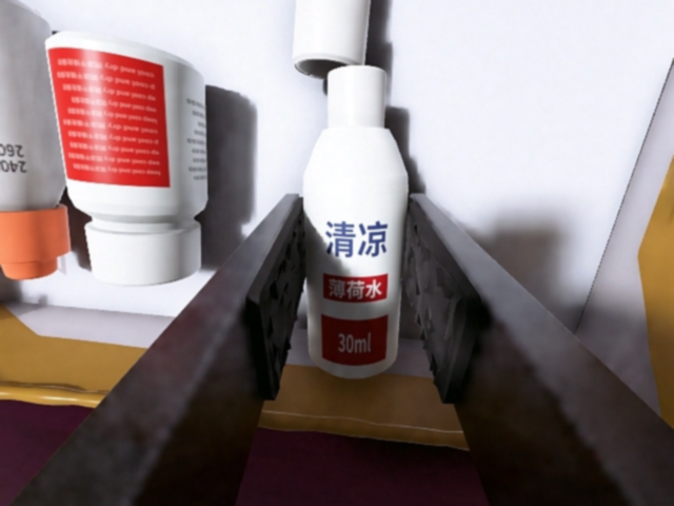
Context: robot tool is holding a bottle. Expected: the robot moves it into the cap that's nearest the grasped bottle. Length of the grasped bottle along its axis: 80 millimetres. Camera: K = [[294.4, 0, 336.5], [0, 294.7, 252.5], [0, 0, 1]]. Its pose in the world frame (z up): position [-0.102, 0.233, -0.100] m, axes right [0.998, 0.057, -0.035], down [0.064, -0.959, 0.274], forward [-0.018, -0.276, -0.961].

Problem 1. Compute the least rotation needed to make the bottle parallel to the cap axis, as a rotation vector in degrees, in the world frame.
[-1, 0, -6]
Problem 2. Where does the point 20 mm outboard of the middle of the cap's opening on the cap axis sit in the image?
(321, 151)
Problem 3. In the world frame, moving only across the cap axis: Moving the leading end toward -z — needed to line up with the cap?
yes
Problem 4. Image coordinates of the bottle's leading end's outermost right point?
(386, 73)
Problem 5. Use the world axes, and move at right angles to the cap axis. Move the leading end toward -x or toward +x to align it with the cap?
-x
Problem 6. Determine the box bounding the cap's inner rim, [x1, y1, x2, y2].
[299, 60, 355, 79]
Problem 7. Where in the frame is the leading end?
(356, 73)
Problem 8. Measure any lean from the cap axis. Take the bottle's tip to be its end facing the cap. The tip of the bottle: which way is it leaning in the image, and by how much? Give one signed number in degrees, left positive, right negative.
6°
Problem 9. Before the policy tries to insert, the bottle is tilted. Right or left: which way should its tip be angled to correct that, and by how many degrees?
Right, 6 degrees
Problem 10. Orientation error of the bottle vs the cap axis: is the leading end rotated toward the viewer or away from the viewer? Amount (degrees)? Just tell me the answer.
toward, 1°
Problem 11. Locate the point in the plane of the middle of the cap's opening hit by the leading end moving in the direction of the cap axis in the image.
(357, 67)
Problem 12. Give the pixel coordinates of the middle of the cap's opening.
(328, 70)
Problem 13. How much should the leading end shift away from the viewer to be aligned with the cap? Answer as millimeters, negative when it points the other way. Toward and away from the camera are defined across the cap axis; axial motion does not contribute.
5.0
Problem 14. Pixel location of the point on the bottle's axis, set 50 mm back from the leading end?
(353, 265)
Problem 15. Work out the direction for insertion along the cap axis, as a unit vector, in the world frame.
[0.04, 1.00, 0.00]
